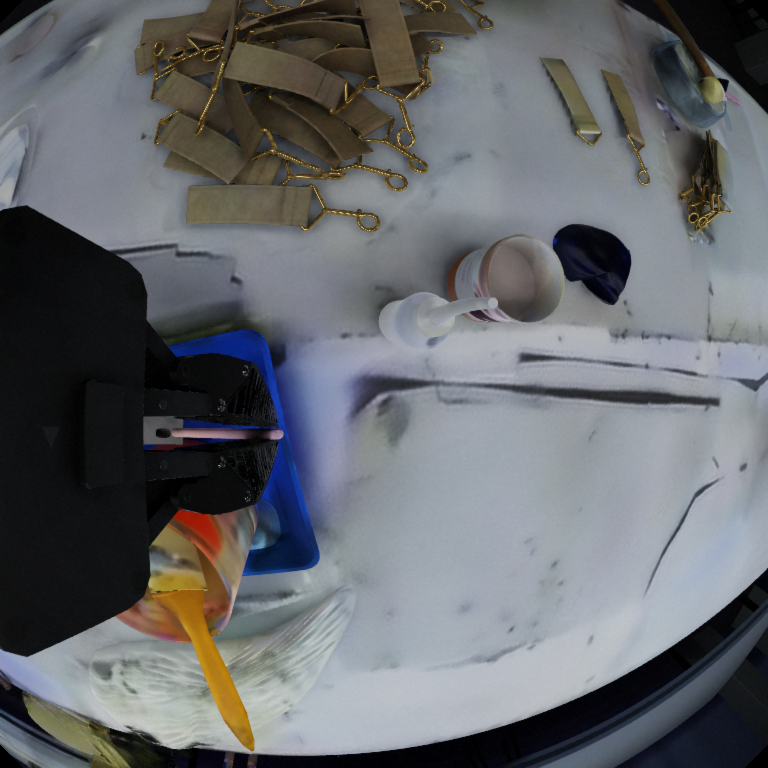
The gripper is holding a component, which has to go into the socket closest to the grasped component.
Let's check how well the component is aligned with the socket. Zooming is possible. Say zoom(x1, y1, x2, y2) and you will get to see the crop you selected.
zoom(130, 400, 230, 500)
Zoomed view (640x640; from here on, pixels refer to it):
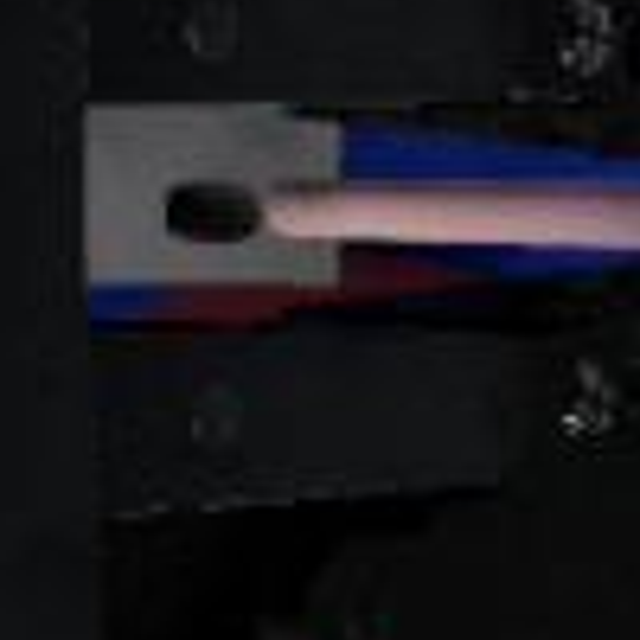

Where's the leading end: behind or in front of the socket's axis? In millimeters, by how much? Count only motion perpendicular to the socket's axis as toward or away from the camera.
behind, 2.1 mm

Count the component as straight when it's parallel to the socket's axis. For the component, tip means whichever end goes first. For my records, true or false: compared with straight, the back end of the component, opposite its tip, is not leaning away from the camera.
False

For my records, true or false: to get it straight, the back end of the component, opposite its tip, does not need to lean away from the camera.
True

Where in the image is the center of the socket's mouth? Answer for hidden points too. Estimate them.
[213, 212]

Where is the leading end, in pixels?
[301, 207]

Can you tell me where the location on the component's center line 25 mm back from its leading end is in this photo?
[452, 211]

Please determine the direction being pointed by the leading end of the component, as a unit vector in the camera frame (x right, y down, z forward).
[-0.94, 0.07, 0.34]

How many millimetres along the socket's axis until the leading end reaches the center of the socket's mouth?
14.6 mm

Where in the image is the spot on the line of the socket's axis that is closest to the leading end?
[284, 218]

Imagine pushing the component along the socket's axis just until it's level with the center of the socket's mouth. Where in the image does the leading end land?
[229, 201]
